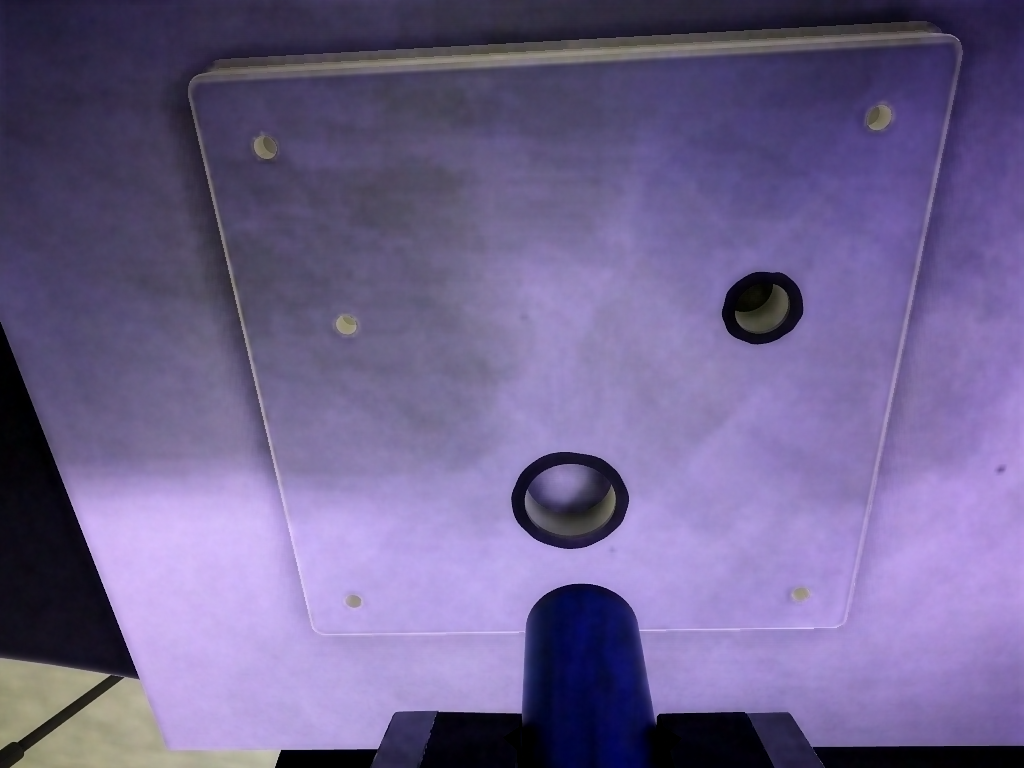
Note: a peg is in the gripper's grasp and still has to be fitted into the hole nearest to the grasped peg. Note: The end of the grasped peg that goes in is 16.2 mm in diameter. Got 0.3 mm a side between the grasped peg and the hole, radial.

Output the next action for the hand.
Swing the peg's rear end 7.4 deg farther from the camera, pivoting on its leading end. Move the peg 1 mm left and 3 mm farther from the camera. Then slide it straight in.
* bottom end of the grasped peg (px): [581, 629]
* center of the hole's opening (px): [570, 502]
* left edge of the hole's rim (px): [524, 504]
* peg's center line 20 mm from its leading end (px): [587, 738]
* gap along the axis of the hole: 35 mm
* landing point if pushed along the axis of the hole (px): [572, 489]
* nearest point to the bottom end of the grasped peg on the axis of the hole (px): [579, 644]
